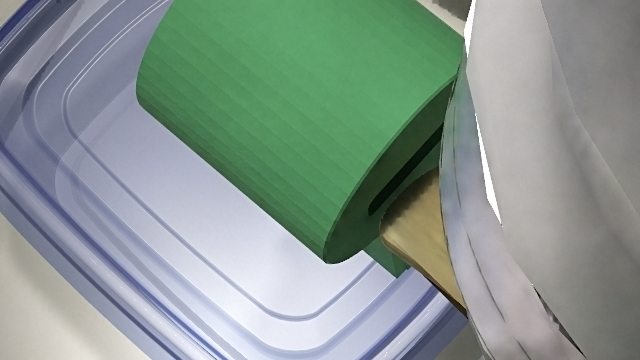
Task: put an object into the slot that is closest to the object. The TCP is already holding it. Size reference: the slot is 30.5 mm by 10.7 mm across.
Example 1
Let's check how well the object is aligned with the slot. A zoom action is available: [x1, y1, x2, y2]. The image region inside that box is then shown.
[250, 70, 490, 310]
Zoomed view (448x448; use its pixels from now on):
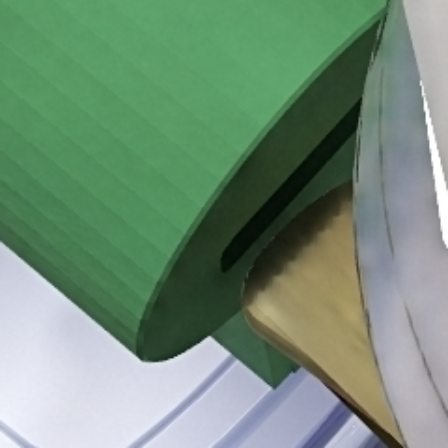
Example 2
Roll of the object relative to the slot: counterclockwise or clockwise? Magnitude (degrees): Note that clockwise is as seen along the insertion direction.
0 degrees
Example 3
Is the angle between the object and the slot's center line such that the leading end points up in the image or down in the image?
Up
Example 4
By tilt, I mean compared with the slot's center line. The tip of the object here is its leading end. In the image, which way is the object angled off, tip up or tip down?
Tip up
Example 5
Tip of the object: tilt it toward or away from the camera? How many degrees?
Toward, 8°
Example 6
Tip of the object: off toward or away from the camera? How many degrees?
Away, 8°
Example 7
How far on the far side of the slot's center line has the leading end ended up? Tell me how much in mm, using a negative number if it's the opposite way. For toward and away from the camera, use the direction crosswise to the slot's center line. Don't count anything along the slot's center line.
4
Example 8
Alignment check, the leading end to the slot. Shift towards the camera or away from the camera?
Towards
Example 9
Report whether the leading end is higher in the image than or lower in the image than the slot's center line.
Lower
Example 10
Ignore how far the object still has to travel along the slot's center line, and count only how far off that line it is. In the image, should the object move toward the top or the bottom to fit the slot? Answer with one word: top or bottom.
top
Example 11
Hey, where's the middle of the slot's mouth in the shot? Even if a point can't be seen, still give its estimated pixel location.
(302, 176)
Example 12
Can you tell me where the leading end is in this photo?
(296, 220)
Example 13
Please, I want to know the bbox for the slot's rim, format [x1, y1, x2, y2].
[219, 73, 383, 277]
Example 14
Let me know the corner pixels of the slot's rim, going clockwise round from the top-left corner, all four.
(383, 73), (381, 102), (222, 277), (219, 252)
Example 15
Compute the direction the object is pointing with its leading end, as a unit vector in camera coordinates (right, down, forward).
[-0.64, -0.66, 0.38]
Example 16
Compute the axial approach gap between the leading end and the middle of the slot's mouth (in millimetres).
2 mm
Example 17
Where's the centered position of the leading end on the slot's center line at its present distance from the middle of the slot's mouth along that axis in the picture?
(316, 187)
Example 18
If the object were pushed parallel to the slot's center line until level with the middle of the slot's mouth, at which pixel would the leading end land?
(283, 209)
